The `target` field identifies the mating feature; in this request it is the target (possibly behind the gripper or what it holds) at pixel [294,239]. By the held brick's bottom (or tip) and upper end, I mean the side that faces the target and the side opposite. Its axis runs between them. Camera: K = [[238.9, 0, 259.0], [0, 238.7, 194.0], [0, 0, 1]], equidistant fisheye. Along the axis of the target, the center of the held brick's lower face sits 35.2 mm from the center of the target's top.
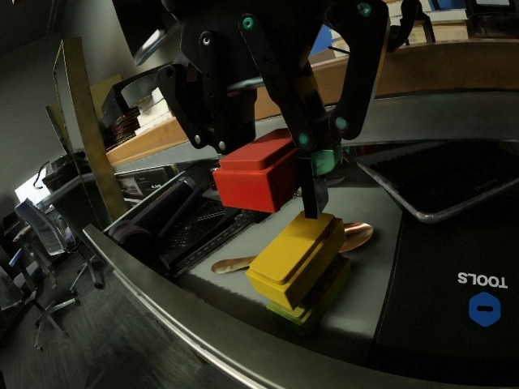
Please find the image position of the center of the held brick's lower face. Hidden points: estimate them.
[279, 180]
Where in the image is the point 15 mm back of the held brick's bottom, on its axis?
[274, 155]
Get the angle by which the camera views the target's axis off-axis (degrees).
51
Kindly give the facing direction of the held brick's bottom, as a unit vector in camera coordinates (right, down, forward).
[0.22, 0.88, 0.42]
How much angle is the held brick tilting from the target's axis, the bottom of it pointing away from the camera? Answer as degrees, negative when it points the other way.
-1
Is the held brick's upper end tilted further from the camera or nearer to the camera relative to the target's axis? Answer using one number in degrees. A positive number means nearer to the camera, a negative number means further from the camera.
-1
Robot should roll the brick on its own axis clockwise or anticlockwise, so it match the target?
clockwise
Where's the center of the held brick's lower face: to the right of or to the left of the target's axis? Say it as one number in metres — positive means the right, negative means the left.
0.0038
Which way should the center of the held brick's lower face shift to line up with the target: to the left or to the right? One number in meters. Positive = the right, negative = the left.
-0.0038
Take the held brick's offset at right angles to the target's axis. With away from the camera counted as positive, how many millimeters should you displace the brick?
-9.9 mm
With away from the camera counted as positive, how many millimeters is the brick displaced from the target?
9.9 mm
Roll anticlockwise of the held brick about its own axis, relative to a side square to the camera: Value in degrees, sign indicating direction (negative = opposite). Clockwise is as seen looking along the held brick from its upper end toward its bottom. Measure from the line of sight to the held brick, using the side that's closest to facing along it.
-34
